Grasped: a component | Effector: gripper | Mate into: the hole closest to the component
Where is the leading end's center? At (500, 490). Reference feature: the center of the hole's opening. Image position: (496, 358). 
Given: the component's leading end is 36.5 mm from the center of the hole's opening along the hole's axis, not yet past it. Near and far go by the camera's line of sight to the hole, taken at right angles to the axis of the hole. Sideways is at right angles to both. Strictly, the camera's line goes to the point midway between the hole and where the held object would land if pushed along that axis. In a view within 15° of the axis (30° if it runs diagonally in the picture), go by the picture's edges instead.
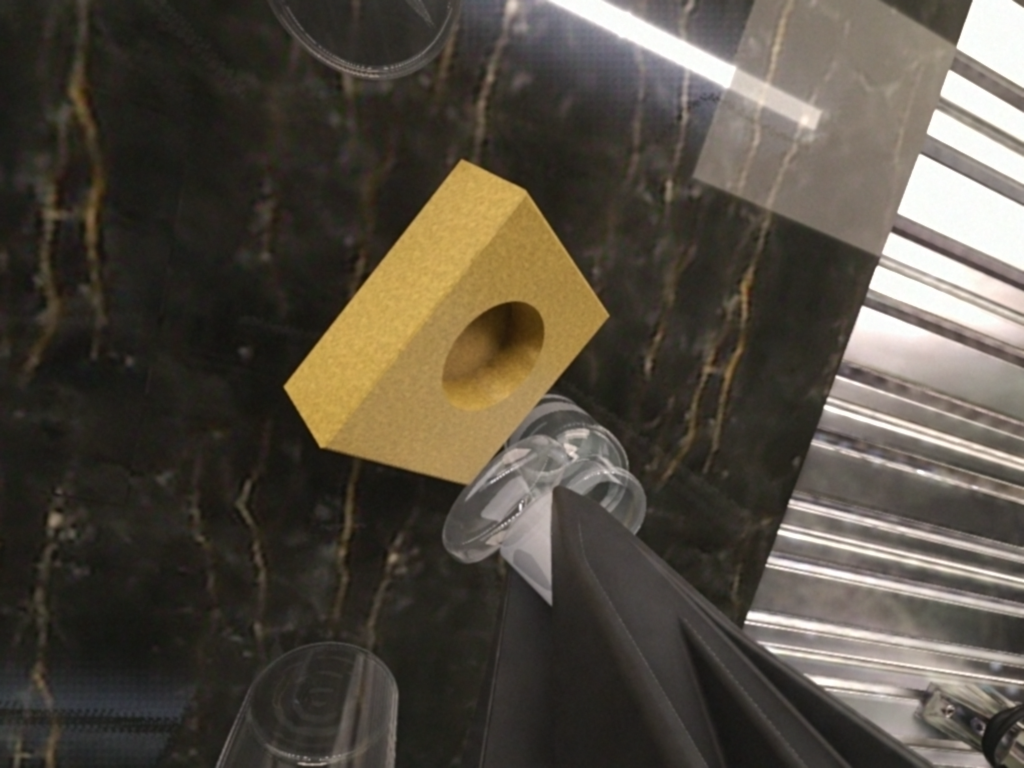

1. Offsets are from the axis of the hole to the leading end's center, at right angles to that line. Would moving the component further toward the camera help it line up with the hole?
No
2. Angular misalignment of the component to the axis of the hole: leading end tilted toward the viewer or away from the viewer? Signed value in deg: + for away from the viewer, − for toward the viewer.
-6
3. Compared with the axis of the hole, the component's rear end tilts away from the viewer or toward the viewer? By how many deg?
6° away
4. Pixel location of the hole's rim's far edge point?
(518, 386)
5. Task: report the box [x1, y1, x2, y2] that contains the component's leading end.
[439, 431, 552, 547]
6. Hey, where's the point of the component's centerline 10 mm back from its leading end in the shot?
(527, 518)
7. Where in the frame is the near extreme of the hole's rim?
(468, 324)
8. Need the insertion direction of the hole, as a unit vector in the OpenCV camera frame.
[-0.61, -0.55, 0.57]
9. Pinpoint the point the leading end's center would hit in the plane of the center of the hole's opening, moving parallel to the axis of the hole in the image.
(426, 407)
